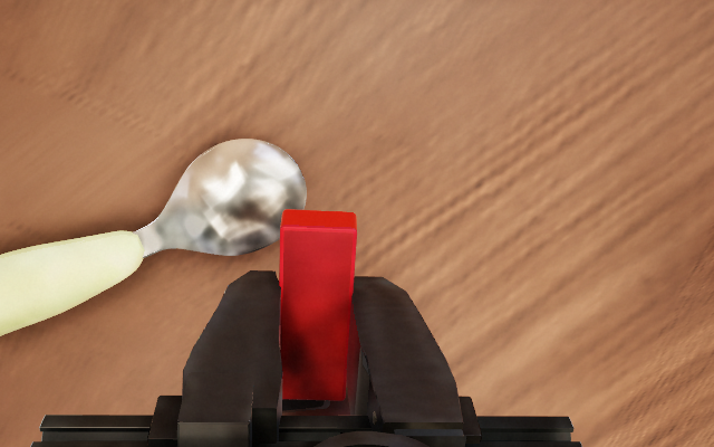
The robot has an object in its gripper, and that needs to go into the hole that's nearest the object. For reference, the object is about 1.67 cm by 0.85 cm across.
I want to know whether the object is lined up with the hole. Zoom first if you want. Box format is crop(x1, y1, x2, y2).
crop(160, 107, 500, 447)
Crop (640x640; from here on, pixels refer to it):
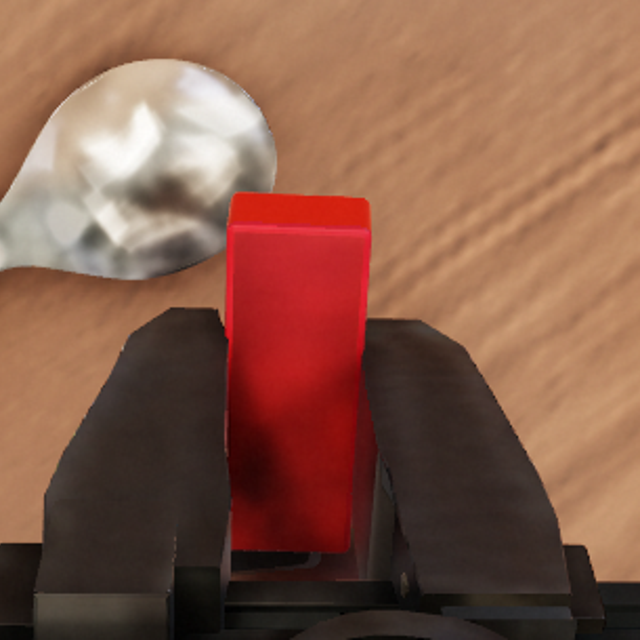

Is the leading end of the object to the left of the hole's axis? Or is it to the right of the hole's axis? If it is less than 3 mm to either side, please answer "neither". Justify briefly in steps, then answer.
Leading end at [286, 531], hole at [243, 545]
Gap along the axis ≈ 2.6 mm
Pushed straight in, it lands at [290, 548]
Its miss has a component of 45.1 px right
Scale that way ≈ 7.5 px/mm
Offset = 45.1 / 7.5 = 6.0 mm
Final answer: Right

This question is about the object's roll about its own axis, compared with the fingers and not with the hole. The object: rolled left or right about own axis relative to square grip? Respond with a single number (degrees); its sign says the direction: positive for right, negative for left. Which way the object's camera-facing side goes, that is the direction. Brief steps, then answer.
Across its leading end, its midline runs from [223, 529] to [349, 533]
Square in the fingers, that would run from [223, 531] to [349, 532]
So it's rolled about 2° left
Final answer: -2

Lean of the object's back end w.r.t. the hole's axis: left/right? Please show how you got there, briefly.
Leading end at [286, 531]
30 mm back along its center line: [295, 345]
If it were straight, that would be at [238, 333]
The difference has a component of 50.5 px right
At about 8.17 px/mm, that's 50.5 / 8.17 = 6.2 mm
Its back end leans asin(6.2 / 30) = 12° that way, so its leading end points left
Final answer: Right

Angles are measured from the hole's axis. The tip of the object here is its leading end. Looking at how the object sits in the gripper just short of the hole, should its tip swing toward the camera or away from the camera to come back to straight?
Its tip should swing 10° toward the camera.

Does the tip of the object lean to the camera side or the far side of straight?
It leans to the far side, by 10°.

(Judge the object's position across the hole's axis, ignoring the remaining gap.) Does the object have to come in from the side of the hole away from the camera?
No

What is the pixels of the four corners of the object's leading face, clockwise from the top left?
[225, 507], [348, 512], [349, 556], [221, 552]

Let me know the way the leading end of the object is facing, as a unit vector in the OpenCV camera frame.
[-0.07, 0.87, 0.49]
